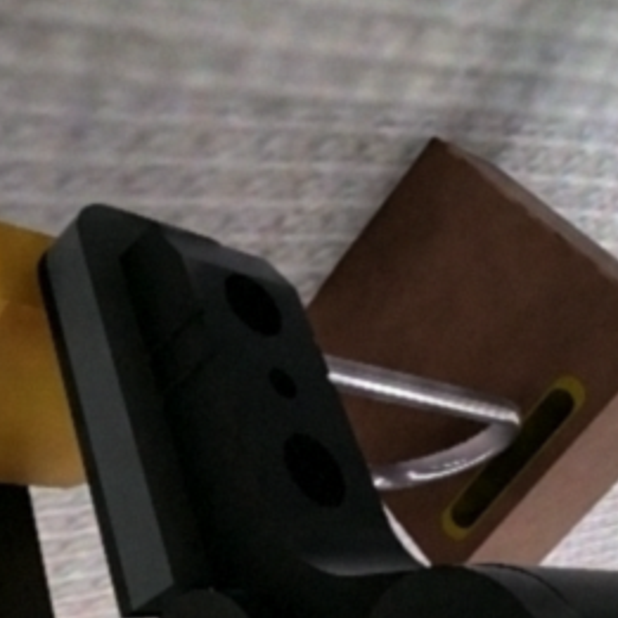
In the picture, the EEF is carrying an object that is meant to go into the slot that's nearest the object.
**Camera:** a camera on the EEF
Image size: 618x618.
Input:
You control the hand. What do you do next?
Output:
Turn the object 23° counterclockwise, as seen from its back end. Then push it straight in.

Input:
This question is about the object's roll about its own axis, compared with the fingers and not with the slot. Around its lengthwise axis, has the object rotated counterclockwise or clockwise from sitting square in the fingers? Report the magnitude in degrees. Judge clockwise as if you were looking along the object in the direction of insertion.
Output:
5° clockwise

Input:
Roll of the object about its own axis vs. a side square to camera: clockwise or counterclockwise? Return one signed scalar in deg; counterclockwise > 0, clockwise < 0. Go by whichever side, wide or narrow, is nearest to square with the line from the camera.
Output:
32
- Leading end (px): (480, 454)
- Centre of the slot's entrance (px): (509, 460)
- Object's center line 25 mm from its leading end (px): (386, 438)
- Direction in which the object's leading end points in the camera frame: [0.76, 0.15, 0.63]
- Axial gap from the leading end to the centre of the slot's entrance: 9.1 mm
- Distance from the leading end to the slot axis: 0.2 mm
